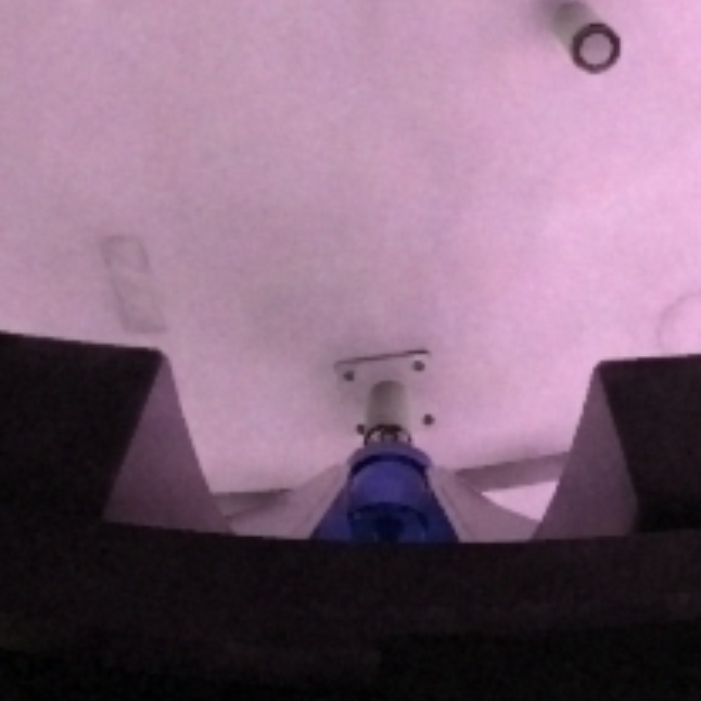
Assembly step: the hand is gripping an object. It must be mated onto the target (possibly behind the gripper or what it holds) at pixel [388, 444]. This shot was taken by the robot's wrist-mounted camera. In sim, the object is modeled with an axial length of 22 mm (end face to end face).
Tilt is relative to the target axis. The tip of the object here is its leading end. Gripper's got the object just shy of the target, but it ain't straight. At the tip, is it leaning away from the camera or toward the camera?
Toward
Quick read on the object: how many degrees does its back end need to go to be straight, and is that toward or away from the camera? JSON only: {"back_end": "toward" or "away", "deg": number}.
{"back_end": "toward", "deg": 4.2}
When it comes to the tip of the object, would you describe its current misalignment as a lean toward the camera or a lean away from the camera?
Toward
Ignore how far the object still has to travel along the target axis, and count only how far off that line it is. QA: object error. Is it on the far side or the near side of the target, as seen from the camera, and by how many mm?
Near side, 2.3 mm
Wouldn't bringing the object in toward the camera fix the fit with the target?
No
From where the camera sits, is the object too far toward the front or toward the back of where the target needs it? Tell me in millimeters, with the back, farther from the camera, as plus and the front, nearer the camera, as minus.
-2.3 mm
